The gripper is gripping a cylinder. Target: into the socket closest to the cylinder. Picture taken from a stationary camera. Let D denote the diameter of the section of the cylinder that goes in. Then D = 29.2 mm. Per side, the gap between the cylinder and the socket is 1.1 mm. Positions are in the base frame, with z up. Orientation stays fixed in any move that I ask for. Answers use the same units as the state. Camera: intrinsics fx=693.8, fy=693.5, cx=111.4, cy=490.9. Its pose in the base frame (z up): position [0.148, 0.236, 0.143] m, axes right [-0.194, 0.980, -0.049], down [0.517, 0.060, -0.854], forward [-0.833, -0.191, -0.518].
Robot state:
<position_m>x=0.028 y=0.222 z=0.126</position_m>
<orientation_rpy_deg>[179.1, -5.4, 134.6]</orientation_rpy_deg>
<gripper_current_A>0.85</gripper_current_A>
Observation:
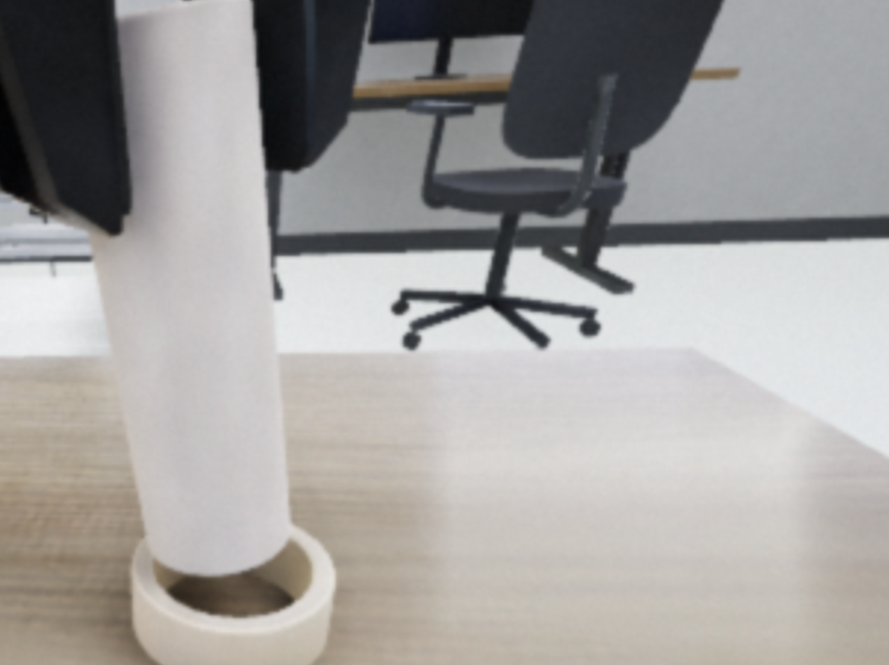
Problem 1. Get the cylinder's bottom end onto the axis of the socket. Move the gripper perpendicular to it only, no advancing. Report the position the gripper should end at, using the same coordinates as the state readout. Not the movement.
x=0.032 y=0.225 z=0.126

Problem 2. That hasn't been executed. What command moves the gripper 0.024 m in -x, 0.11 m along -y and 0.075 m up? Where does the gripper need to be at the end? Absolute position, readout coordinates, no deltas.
x=0.004 y=0.112 z=0.201
